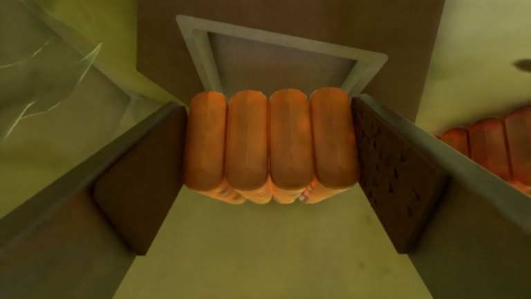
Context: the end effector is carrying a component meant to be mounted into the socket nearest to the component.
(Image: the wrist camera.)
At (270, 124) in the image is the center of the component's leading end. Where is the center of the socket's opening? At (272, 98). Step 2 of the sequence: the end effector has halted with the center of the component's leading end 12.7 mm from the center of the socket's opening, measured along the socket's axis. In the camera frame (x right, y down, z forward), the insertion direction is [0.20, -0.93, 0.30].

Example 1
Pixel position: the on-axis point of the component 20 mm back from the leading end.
(271, 159)

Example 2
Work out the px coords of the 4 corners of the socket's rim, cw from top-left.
(190, 27), (371, 62), (316, 136), (221, 117)

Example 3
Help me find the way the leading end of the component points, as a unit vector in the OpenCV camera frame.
[-0.01, -0.95, 0.31]

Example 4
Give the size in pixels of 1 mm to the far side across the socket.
1.0

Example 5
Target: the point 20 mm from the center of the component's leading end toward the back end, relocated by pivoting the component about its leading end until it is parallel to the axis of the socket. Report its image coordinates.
(263, 158)

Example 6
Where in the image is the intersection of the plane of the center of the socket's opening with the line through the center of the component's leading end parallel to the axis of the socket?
(274, 104)

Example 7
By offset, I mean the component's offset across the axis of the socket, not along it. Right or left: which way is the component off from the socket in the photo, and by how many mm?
Right, 1.9 mm

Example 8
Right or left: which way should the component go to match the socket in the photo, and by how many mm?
Left, 1.9 mm

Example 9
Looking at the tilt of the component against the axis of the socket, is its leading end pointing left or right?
Left

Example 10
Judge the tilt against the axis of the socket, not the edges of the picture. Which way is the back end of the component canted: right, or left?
It's canted right.

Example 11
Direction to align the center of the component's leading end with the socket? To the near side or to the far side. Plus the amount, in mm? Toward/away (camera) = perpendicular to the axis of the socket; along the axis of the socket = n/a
5.7 mm to the near side

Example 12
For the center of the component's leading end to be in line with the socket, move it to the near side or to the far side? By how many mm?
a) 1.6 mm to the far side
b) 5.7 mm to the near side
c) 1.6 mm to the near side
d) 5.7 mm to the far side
b

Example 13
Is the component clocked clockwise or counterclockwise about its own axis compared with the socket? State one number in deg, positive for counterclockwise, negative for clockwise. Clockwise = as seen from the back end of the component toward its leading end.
+5

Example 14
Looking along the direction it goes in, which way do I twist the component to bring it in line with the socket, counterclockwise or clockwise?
Twist it 5° clockwise.

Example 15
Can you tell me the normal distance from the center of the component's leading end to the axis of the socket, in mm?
6.0

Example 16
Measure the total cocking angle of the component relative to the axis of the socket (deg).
12
